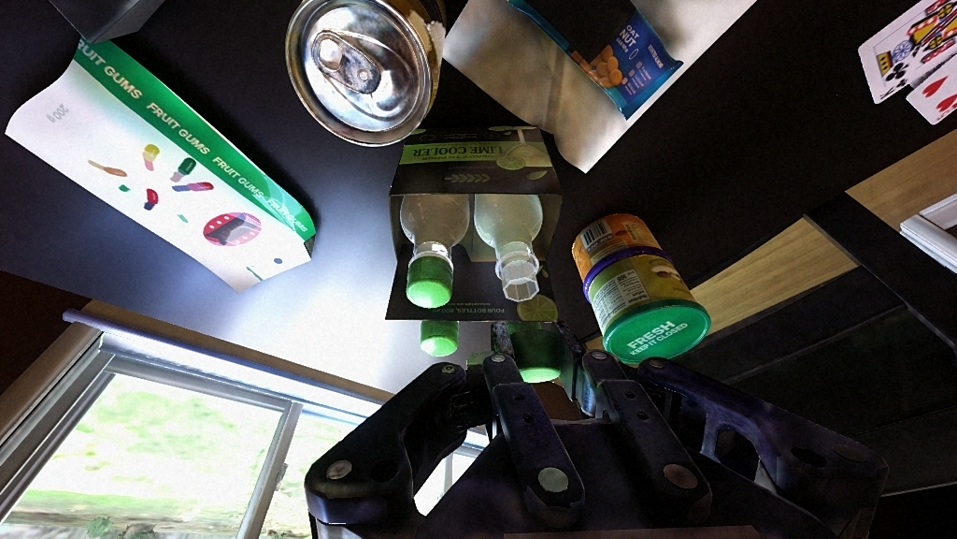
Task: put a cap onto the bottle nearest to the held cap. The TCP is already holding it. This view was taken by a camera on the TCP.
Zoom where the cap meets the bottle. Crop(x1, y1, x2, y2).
crop(460, 240, 610, 390)
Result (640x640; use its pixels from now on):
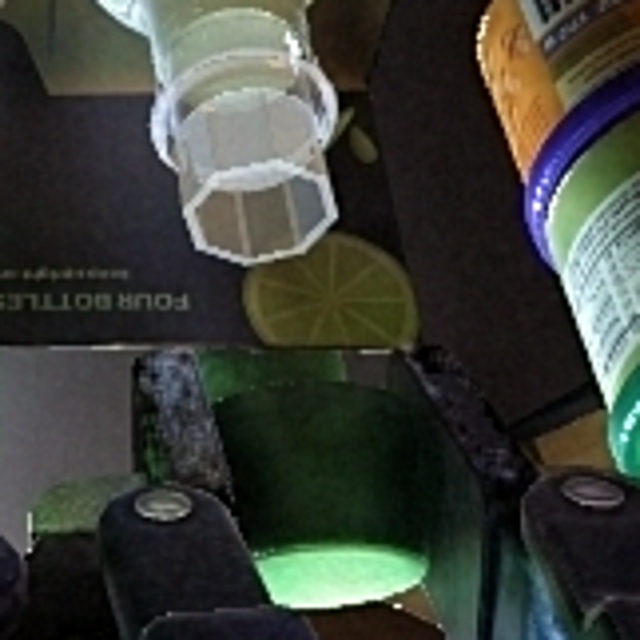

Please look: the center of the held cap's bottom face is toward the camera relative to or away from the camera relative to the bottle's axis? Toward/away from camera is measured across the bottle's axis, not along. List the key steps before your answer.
Leading end at (298, 425), bottle at (260, 213)
Gap along the axis ≈ 34.5 mm
Pushed straight on, it lands at (259, 202)
Its miss has a component of 10.9 px toward the camera
Scale that way ≈ 5.06 px/mm
Offset = 10.9 / 5.06 = 2.2 mm
So: toward

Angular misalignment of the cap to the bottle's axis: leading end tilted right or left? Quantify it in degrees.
3° right

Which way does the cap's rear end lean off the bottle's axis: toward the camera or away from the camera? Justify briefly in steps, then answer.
If it were straight, the cap would be seen about 57° from end-on
It's seen about 69° from end-on
Its rear end leans 69 - 57 = 12° away from the camera, so its leading end points toward the camera
So: away

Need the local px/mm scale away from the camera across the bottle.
5.0

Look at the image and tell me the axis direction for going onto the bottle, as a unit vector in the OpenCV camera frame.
[-0.04, -0.70, 0.71]

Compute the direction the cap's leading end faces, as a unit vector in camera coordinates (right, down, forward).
[-0.03, -0.83, 0.55]

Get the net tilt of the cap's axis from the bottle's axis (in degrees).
12
